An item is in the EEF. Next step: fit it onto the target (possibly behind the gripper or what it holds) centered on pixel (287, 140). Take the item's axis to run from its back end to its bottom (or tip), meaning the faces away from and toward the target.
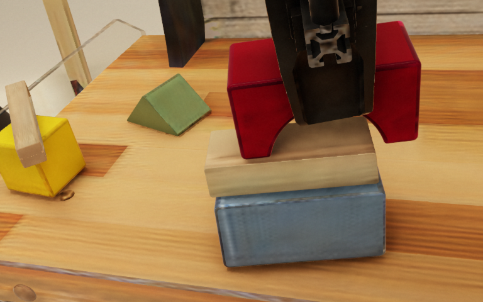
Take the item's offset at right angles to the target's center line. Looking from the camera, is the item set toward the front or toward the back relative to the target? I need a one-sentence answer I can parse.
It is set toward the back.

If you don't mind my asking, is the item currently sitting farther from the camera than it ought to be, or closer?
farther

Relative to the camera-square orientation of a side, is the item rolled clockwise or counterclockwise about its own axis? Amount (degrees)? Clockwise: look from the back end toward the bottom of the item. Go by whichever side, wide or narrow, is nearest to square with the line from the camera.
Counterclockwise, 2°

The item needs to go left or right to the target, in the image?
Left

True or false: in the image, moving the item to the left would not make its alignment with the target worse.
True

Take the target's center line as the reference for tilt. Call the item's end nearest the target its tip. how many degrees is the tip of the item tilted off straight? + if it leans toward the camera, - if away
-6°

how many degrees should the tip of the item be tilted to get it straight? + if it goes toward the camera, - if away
+6°
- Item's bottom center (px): (324, 126)
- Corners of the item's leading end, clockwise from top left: (243, 113), (401, 94), (418, 141), (241, 162)
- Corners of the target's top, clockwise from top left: (209, 129), (366, 114), (377, 153), (202, 168)
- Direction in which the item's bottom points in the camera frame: [0.16, 0.77, 0.62]
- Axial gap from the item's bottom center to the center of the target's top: 0.18 cm
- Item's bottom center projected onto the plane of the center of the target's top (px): (325, 131)
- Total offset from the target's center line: 1.42 cm
